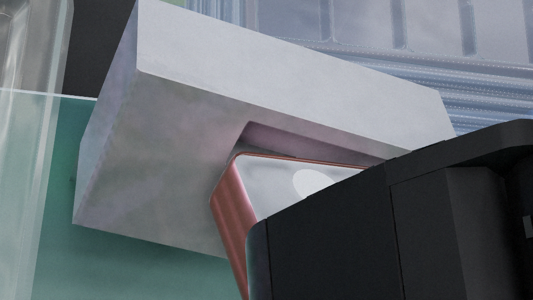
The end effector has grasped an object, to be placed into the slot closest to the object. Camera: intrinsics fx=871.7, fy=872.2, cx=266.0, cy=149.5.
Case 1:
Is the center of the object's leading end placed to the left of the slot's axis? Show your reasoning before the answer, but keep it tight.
Leading end at (297, 179), slot at (321, 166)
Gap along the axis ≈ 6.0 mm
Pushed straight in, it lands at (295, 165)
Its miss has a component of 25.5 px to the left
Scale that way ≈ 3.52 px/mm
Offset = 25.5 / 3.52 = 7.2 mm
Answer: yes

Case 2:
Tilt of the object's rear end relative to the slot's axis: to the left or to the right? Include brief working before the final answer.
Leading end at (297, 179)
10 mm back along its center line: (309, 205)
If it were straight, that would be at (302, 204)
The difference has a component of 6.9 px to the right
At about 3.71 px/mm, that's 6.9 / 3.71 = 1.9 mm
Its rear end leans asin(1.9 / 10) = 11° that way, so its leading end points to the left
Answer: right

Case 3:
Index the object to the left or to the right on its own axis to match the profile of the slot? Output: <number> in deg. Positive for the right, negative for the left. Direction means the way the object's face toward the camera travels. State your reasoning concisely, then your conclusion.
Across its leading end, its midline runs from (220, 170) to (367, 186)
Matched to the slot, that would run from (220, 171) to (367, 186)
So it's rolled about 1° to the right
Answer: -1

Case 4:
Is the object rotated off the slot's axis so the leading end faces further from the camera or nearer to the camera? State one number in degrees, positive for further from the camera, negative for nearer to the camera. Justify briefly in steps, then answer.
Leading end at (297, 179)
10 mm back along its center line: (309, 205)
If it were straight, that would be at (302, 204)
The difference has a component of 3.3 px further from the camera
At about 2.63 px/mm, that's 3.3 / 2.63 = 1.3 mm
Its rear end leans asin(1.3 / 10) = 7° that way, so its leading end points nearer to the camera
Answer: -7

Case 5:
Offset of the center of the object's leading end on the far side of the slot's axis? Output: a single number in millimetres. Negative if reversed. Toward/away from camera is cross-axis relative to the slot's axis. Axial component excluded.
-2.7

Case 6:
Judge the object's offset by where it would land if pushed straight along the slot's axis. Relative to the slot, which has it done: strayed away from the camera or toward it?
toward
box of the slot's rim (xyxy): [223, 119, 416, 209]
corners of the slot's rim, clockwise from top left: (247, 119), (416, 168), (387, 209), (223, 165)
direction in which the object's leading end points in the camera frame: [-0.30, -0.69, 0.66]
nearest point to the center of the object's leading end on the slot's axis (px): (324, 181)
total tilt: 13°
